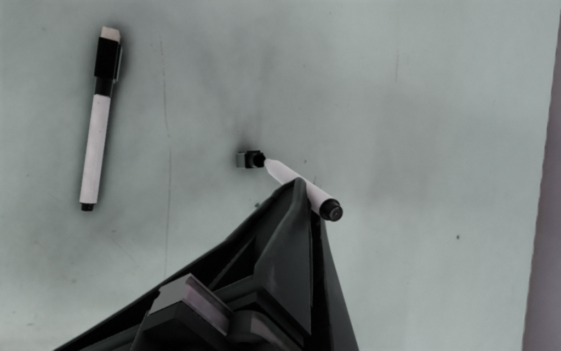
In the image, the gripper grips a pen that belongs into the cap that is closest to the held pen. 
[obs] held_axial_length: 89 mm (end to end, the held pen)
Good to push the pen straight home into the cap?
Not yet. Tilt the pen's rear end 13° toward the top of the picture and 2° away from the viewer, pivoting on its leading end. Then push it straight in.
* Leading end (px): x=265, y=160
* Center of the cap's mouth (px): x=259, y=160
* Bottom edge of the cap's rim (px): x=259, y=166
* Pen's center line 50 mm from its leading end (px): x=296, y=184
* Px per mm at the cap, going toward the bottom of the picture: 1.5
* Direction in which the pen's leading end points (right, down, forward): [-0.35, -0.27, 0.90]
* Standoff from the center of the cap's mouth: 0.010 m
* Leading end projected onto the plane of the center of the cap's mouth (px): x=259, y=160
